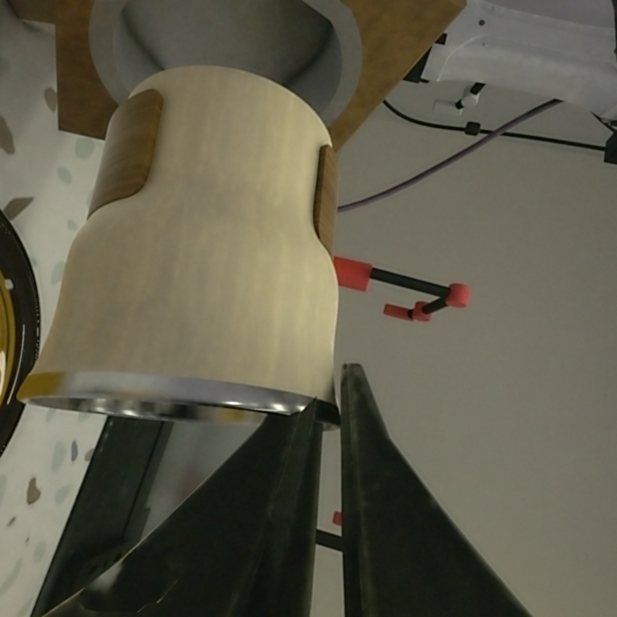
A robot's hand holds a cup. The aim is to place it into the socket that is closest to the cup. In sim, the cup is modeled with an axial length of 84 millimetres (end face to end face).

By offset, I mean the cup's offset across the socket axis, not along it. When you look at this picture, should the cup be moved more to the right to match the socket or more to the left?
right

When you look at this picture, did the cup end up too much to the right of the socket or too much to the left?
left

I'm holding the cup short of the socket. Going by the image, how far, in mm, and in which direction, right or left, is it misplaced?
0.8 mm, left

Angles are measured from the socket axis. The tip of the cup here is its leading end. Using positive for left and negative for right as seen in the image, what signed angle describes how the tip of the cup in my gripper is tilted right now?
-8.3°

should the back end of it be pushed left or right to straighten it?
right

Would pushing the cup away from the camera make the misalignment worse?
Yes

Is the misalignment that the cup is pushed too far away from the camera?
Yes
